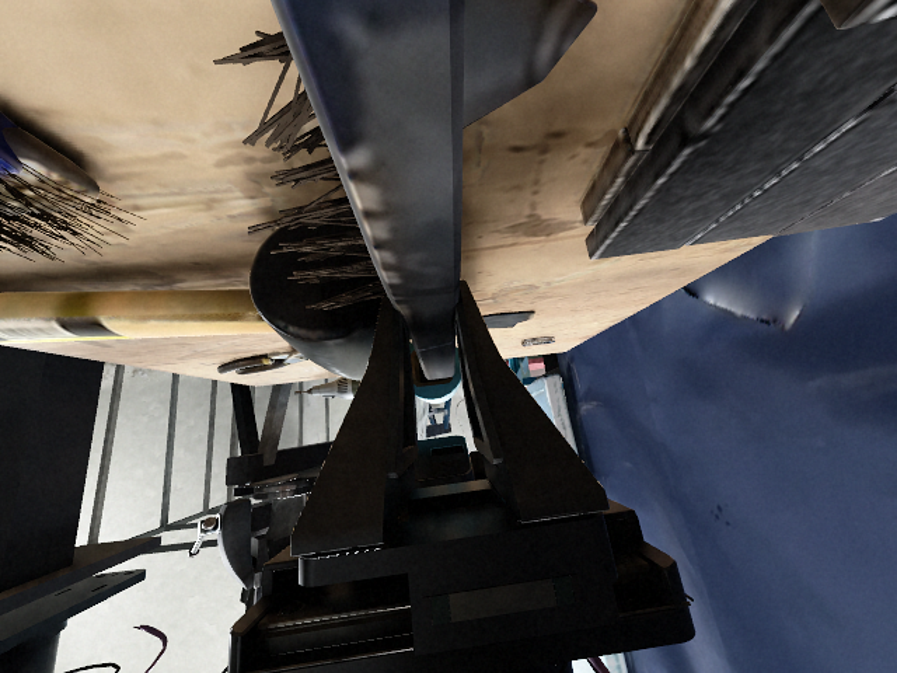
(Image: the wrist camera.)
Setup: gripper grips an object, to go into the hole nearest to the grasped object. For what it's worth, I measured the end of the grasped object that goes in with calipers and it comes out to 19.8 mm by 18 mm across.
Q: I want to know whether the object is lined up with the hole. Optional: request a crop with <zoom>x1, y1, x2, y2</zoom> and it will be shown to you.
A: <zoom>360, 290, 510, 440</zoom>
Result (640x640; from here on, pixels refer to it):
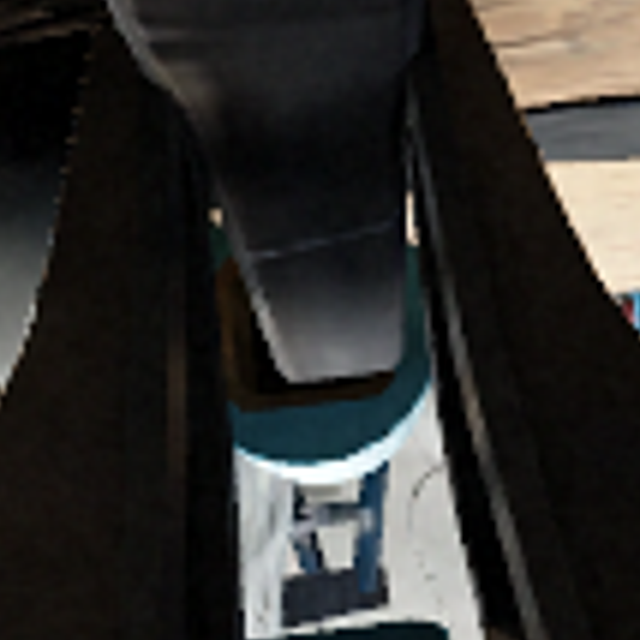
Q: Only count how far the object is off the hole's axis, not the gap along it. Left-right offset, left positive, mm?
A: -5 mm
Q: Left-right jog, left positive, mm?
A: 5 mm
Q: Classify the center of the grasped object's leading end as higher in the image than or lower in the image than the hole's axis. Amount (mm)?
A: Lower, 1 mm
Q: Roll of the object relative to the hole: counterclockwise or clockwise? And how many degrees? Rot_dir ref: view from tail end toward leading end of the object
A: Counterclockwise, 1°
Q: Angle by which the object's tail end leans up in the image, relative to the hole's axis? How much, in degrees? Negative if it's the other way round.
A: +6
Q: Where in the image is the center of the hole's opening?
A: (303, 325)
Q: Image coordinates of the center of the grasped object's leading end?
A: (336, 322)
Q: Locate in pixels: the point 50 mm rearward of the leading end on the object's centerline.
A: (316, 215)
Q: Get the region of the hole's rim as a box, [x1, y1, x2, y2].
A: [226, 253, 381, 398]
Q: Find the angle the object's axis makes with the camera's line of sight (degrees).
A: 15°
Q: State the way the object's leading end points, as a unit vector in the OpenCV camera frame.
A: [0.02, 0.35, 0.94]
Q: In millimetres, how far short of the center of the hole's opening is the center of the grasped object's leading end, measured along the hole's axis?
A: Unclear when looking along the axis: probably 0 to 10 mm. A side view would settle it.
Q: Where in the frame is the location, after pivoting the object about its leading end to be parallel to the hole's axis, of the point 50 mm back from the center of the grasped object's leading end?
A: (322, 257)
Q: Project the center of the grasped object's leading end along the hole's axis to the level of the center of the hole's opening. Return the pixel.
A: (337, 328)
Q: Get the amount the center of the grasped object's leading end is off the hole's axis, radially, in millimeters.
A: 5 mm
